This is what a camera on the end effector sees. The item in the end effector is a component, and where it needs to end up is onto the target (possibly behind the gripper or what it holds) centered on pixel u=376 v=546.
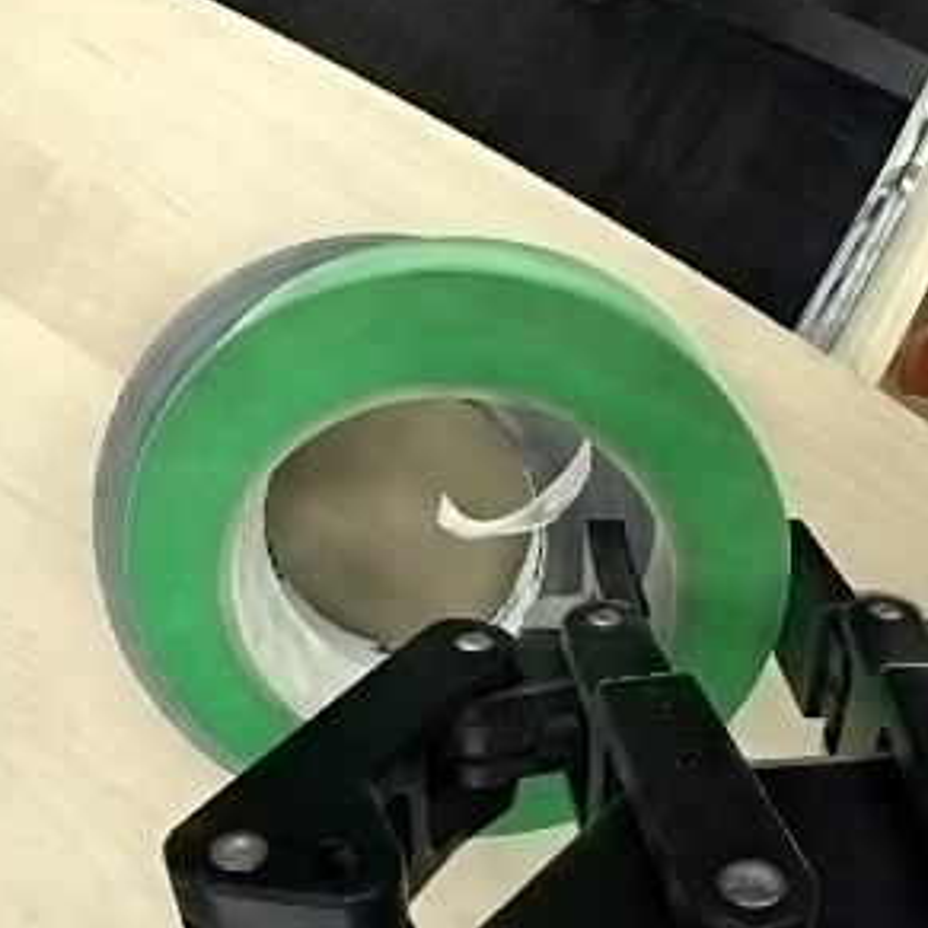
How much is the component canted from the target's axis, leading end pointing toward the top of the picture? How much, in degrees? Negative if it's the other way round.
19

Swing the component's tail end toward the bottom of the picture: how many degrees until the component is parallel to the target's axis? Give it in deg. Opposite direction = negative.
-19

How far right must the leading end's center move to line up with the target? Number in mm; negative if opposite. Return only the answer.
-19

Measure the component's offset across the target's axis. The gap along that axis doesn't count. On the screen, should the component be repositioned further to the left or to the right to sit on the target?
It should be repositioned further to the left.

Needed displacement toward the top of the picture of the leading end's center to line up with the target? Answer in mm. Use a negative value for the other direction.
-6

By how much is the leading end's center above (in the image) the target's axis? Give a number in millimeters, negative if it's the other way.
6

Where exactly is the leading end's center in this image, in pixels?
(454, 538)

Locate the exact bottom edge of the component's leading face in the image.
(468, 762)

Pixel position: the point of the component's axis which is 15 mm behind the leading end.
(447, 578)

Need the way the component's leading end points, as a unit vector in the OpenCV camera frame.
[-0.04, -0.37, 0.93]

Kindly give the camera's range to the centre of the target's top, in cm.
20.3 cm

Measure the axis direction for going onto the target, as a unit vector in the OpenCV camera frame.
[-0.09, -0.05, 0.99]

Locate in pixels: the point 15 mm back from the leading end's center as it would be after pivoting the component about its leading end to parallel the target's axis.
(450, 553)

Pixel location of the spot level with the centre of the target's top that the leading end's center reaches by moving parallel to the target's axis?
(458, 517)
